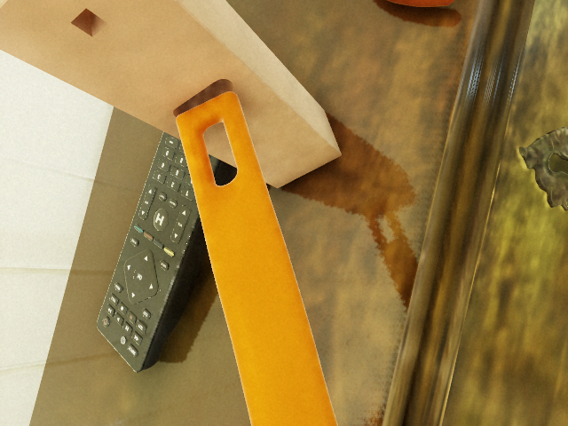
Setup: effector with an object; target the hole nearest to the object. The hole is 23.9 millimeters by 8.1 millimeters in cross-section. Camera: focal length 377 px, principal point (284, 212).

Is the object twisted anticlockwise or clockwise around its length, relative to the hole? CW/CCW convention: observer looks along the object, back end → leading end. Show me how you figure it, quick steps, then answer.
Across its leading end, its midline runs from (177, 119) to (235, 91)
Matched to the hole, that would run from (181, 122) to (231, 87)
So it's rolled about 13° clockwise
So: clockwise
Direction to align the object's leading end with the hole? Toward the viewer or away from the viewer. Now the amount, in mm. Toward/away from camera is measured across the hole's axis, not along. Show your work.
Leading end at (205, 105), hole at (203, 100)
Gap along the axis ≈ 2.6 mm
Pushed straight in, it lands at (204, 99)
Its miss has a component of 1.1 px toward the viewer
Scale that way ≈ 1.99 px/mm
Offset = 1.1 / 1.99 = 0.6 mm
So: away, 0.6 mm
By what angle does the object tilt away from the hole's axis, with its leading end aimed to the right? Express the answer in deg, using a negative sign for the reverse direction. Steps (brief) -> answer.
Leading end at (205, 105)
50 mm back along its center line: (244, 241)
If it were straight, that would be at (241, 244)
The difference has a component of 3.4 px to the right
At about 3.55 px/mm, that's 3.4 / 3.55 = 1.0 mm
Its back end leans asin(1.0 / 50) = 1° that way, so its leading end points to the left
So: -1
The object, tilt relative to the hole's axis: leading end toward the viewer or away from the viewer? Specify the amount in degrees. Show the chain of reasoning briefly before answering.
If it were straight, the object would be seen about 52° from end-on
It's seen about 49° from end-on
Its back end leans 52 - 49 = 3° toward the viewer, so its leading end points away from the viewer
So: away, 3°
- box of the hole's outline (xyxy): [173, 79, 233, 119]
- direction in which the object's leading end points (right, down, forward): [-0.30, -0.87, 0.38]
